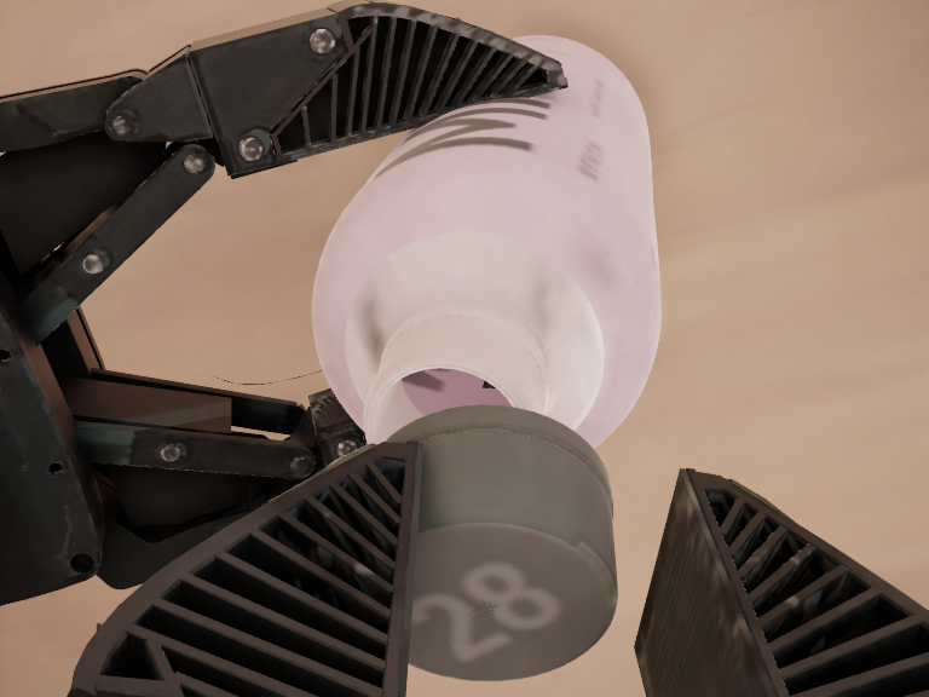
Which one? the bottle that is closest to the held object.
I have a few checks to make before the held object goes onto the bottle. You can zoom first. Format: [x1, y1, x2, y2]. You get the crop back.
[260, 227, 730, 697]
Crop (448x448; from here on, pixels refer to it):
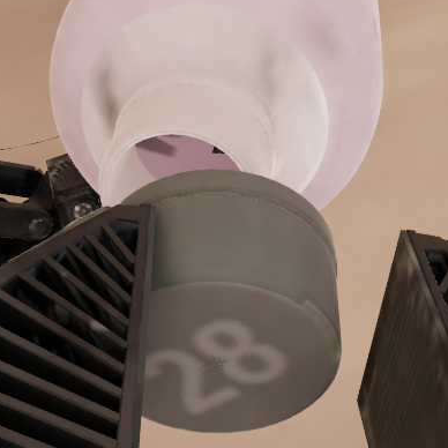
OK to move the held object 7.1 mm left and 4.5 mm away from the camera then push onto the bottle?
Not yet. Swing the held object's tail end 9° left and 10° towards the camera, pivoting on its leading end. Then make that move, and push it straight on.
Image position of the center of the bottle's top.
(178, 199)
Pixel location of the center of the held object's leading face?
(216, 255)
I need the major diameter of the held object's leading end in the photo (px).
237 px
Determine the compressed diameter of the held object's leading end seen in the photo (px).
165 px
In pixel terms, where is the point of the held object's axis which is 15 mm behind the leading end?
(214, 349)
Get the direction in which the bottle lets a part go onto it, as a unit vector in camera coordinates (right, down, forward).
[0.15, -0.44, 0.89]
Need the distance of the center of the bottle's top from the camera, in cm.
14.0 cm
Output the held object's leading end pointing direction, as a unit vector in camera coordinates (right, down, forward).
[0.03, -0.61, 0.79]
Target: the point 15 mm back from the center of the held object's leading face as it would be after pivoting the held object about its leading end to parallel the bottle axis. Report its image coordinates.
(199, 330)
